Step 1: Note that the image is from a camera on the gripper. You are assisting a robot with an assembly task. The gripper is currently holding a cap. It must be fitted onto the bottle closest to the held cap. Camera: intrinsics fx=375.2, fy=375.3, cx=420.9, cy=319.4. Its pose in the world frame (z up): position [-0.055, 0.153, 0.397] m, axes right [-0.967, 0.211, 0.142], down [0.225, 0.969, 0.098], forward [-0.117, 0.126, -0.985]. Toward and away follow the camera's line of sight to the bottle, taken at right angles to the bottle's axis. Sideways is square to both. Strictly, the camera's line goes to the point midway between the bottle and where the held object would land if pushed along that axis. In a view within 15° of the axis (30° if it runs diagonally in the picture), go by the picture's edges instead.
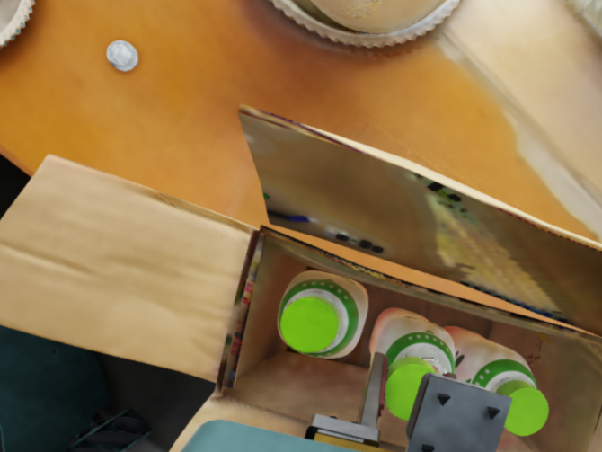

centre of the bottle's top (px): (426, 381)
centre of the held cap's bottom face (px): (410, 384)
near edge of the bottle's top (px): (417, 363)
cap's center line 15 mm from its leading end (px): (413, 392)
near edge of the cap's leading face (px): (397, 359)
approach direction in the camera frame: [-0.14, -0.10, 0.99]
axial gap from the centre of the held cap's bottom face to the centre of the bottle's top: 0.99 cm
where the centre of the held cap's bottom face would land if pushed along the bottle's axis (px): (408, 379)
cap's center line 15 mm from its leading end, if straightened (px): (413, 392)
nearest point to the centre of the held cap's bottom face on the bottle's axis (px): (429, 386)
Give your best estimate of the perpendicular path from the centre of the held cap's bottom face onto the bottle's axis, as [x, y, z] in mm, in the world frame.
[-10.3, 4.0, 0.0]
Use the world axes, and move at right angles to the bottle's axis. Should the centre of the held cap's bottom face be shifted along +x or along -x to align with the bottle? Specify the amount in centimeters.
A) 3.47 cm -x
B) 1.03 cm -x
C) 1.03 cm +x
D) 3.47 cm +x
B
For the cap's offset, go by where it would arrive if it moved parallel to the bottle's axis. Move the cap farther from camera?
Yes
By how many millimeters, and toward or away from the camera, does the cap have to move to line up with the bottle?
6.4 mm away from the camera.
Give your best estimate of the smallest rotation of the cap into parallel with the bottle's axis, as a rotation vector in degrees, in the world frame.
[0, 0, 0]
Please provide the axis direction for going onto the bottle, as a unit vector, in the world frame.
[0.00, 0.00, -1.00]
